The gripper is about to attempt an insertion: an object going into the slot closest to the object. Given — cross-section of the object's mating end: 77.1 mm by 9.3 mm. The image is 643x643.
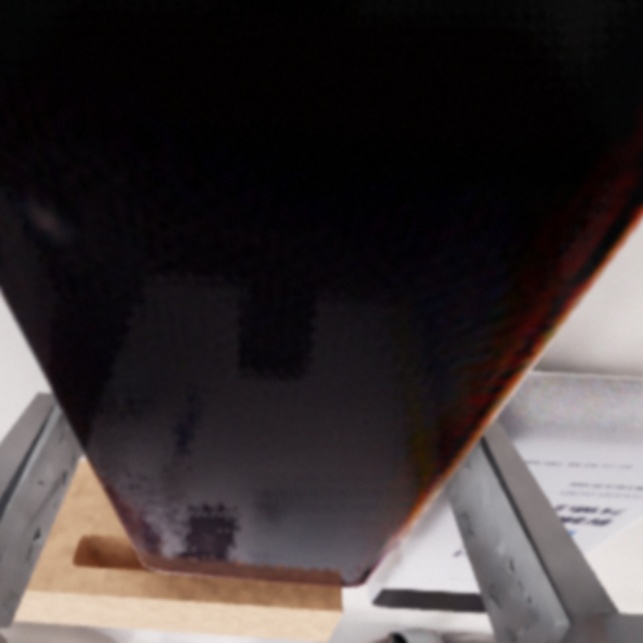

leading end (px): [256, 570]
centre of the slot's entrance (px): [184, 556]
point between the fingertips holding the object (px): [264, 438]
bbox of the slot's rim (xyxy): [70, 533, 294, 580]
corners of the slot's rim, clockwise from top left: [81, 533], [294, 547], [294, 580], [70, 566]
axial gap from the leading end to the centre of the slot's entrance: 2 mm
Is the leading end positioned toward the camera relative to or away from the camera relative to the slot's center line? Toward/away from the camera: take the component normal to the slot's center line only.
toward
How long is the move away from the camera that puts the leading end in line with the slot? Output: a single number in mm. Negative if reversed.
+10
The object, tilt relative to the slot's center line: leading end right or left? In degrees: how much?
left, 0.2°
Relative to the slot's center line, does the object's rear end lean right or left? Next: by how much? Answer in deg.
right, 0.2°
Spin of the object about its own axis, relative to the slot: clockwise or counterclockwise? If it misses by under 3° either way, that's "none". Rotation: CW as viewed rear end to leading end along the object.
none
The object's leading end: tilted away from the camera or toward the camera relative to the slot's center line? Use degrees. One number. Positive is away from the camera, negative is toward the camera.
+2.7
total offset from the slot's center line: 27 mm
